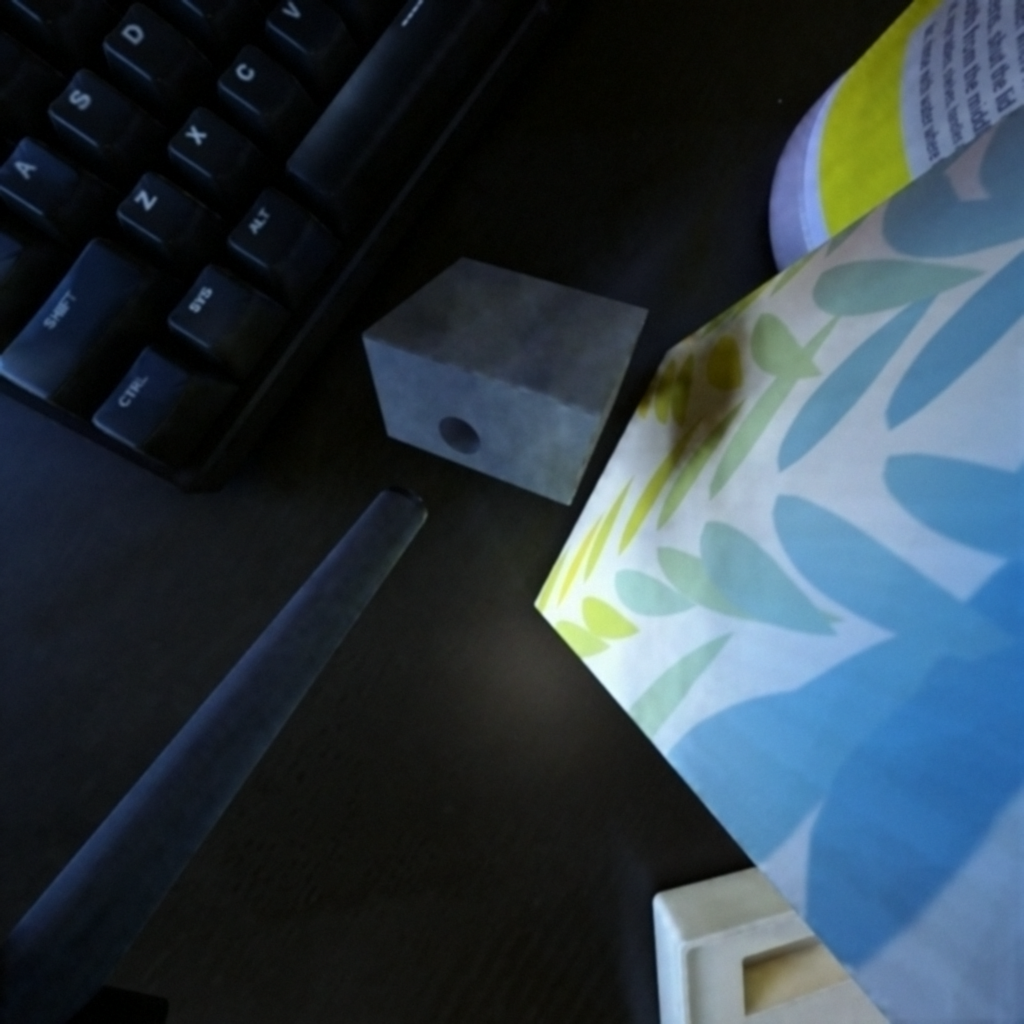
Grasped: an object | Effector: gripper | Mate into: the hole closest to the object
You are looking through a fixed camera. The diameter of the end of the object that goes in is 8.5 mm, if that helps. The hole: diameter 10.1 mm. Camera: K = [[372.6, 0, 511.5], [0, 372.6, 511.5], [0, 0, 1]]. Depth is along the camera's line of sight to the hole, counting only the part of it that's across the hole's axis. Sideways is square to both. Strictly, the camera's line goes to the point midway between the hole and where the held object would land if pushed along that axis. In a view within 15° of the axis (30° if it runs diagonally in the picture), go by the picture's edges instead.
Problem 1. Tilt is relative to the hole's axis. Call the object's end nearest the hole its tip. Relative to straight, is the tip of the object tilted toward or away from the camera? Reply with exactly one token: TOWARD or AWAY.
AWAY

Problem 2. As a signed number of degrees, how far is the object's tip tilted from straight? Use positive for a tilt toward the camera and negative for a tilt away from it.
-4.1°

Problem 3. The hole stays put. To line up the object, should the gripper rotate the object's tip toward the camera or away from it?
Rotate the tip 4.1° toward the camera.

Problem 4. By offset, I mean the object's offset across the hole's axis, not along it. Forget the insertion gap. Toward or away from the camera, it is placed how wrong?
Too much toward the camera
